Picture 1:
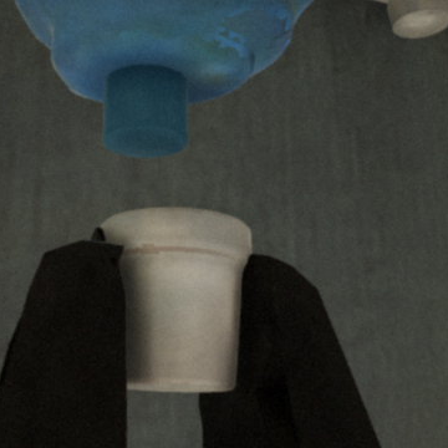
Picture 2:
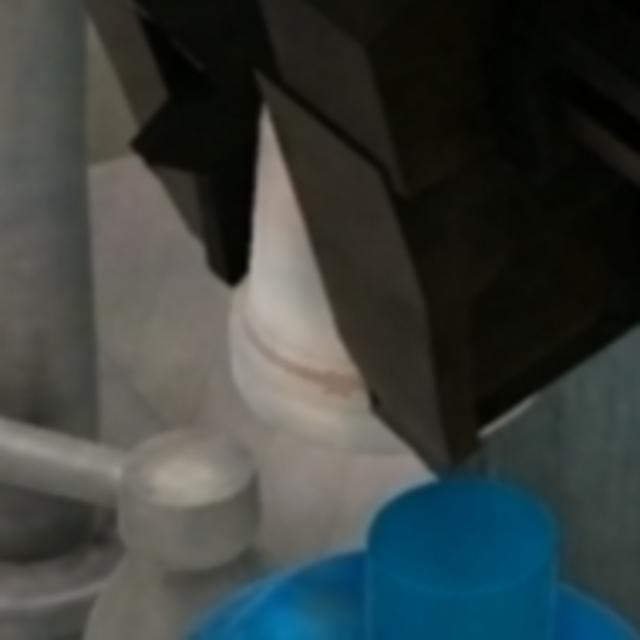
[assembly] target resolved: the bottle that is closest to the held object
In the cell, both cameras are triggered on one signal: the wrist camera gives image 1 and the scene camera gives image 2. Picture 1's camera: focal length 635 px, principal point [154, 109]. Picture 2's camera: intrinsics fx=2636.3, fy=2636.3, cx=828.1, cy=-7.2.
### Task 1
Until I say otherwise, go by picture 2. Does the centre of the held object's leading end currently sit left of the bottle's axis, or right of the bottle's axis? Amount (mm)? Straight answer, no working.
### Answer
5.9 mm left
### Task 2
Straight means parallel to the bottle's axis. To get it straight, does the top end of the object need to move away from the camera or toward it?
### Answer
Away
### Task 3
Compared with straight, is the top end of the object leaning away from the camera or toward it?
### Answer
Toward
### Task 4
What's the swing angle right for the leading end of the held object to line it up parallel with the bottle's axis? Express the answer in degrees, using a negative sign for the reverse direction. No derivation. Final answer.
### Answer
-1
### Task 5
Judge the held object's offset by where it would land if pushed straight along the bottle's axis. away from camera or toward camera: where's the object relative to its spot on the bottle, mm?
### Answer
away from camera, 1.0 mm
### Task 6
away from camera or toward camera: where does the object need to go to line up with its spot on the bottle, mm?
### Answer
toward camera, 1.0 mm
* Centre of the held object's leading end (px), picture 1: [174, 230]
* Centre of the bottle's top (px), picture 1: [145, 144]
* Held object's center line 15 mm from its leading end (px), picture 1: [173, 324]
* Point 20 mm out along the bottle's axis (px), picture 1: [143, 256]
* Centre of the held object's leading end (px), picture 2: [393, 359]
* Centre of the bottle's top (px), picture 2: [462, 531]
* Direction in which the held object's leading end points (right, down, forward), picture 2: [-0.07, 0.87, 0.49]
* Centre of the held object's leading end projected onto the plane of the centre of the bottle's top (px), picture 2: [390, 523]
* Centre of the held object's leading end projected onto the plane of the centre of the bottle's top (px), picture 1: [175, 139]
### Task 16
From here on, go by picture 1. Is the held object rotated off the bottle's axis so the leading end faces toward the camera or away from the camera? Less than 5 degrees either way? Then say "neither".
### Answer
neither
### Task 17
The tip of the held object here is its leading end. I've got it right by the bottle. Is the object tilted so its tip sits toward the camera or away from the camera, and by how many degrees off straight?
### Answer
Tip away from the camera, 4°
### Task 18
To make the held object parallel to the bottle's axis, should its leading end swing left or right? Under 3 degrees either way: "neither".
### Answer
neither
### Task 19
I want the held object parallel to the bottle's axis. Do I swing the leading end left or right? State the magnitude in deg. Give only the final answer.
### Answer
1 degree left
